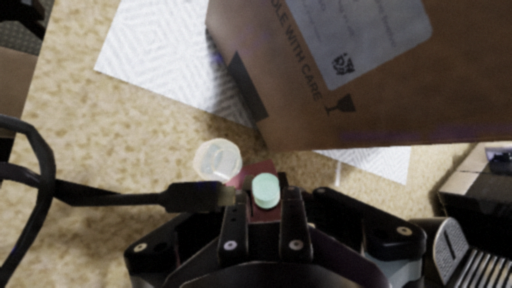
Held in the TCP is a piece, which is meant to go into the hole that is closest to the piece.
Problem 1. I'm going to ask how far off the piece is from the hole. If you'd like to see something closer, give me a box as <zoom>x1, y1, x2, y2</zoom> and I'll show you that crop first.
<zoom>220, 140, 320, 240</zoom>
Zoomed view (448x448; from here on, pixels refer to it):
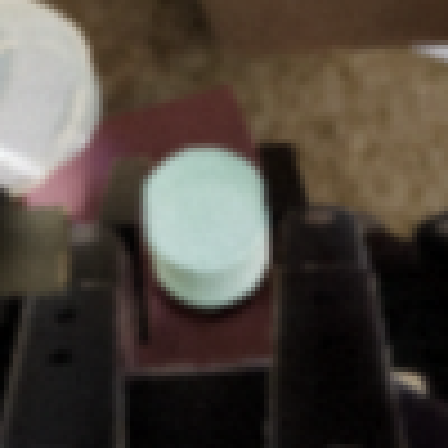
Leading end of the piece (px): (209, 247)
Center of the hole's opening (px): (205, 257)
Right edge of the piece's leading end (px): (269, 253)
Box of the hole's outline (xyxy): [143, 198, 267, 320]
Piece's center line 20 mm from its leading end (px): (203, 206)
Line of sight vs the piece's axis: 22°
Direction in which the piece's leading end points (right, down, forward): [0.10, 0.60, 0.79]

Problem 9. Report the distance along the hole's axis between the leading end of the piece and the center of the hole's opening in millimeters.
Unclear from this far: probably 0 to 11 mm. A closer look would settle it.
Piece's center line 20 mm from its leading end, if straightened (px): (213, 212)
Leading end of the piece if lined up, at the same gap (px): (206, 246)
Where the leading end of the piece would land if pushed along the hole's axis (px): (208, 258)

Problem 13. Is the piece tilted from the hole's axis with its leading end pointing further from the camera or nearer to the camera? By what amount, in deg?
Nearer, 2°
